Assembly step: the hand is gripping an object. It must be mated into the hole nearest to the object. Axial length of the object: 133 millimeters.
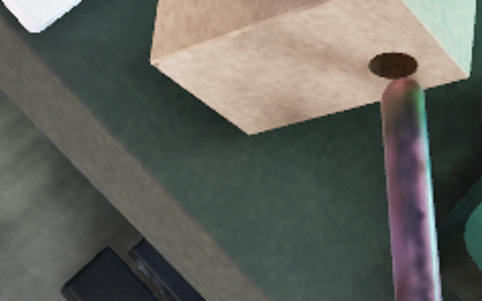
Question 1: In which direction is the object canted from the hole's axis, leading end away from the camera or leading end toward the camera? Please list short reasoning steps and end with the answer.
If it were straight, the object would be seen about 60° from end-on
It's seen about 57° from end-on
Its back end leans 60 - 57 = 3° toward the camera, so its leading end points away from the camera
Answer: Away
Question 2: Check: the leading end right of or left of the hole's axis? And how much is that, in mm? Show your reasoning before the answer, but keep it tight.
Leading end at [401, 87], hole at [393, 65]
Gap along the axis ≈ 2.3 mm
Pushed straight in, it lands at [402, 77]
Its miss has a component of 10.7 px right
Scale that way ≈ 4.7 px/mm
Offset = 10.7 / 4.7 = 2.3 mm
Answer: Right, 2.3 mm
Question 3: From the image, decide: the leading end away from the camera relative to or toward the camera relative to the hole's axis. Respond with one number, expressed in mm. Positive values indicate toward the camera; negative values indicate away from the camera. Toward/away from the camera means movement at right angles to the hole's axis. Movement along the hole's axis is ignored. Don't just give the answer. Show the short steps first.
Leading end at [401, 87], hole at [393, 65]
Gap along the axis ≈ 2.3 mm
Pushed straight in, it lands at [402, 77]
Its miss has a component of 11.4 px away from the camera
Scale that way ≈ 2.59 px/mm
Offset = 11.4 / 2.59 = 4.4 mm
Answer: -4.4
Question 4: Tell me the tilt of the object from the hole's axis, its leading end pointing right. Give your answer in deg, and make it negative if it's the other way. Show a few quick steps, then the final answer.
Leading end at [401, 87]
30 mm back along its center line: [411, 214]
If it were straight, that would be at [388, 218]
The difference has a component of 22.2 px right
At about 4.81 px/mm, that's 22.2 / 4.81 = 4.6 mm
Its back end leans asin(4.6 / 30) = 9° that way, so its leading end points left
Answer: -9
